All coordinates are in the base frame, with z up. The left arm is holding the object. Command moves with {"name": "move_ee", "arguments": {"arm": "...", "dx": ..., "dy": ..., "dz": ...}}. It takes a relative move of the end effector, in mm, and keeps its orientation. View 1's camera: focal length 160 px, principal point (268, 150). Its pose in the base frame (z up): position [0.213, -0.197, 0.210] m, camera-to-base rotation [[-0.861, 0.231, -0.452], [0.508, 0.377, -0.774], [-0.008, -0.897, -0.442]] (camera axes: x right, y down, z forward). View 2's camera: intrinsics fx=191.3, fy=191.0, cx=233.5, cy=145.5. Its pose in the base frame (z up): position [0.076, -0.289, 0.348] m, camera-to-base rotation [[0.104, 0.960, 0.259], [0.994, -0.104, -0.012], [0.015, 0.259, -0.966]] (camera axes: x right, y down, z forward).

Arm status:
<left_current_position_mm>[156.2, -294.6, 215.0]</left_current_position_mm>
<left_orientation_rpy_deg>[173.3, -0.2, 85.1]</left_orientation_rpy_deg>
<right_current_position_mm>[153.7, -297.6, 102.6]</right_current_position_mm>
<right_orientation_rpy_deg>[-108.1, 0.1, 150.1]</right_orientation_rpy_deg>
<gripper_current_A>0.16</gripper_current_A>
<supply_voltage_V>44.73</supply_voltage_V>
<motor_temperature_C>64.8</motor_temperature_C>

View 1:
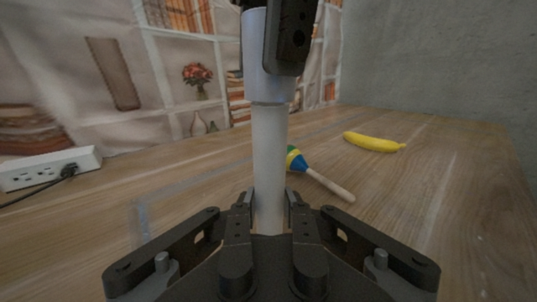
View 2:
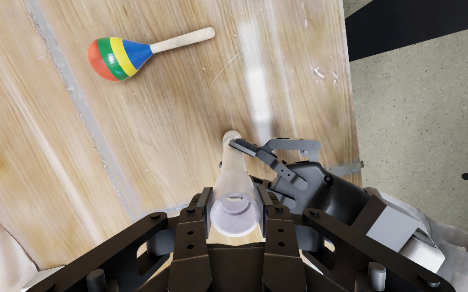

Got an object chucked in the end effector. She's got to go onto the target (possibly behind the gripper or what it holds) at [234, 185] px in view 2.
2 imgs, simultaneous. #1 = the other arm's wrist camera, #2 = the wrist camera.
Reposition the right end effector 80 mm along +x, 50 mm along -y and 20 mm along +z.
{"name": "move_ee", "arguments": {"arm": "right", "dx": 80.0, "dy": -50.0, "dz": 20.0}}
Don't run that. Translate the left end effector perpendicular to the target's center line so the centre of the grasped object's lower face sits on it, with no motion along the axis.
{"name": "move_ee", "arguments": {"arm": "left", "dx": -0.1, "dy": 0.2, "dz": 0.0}}
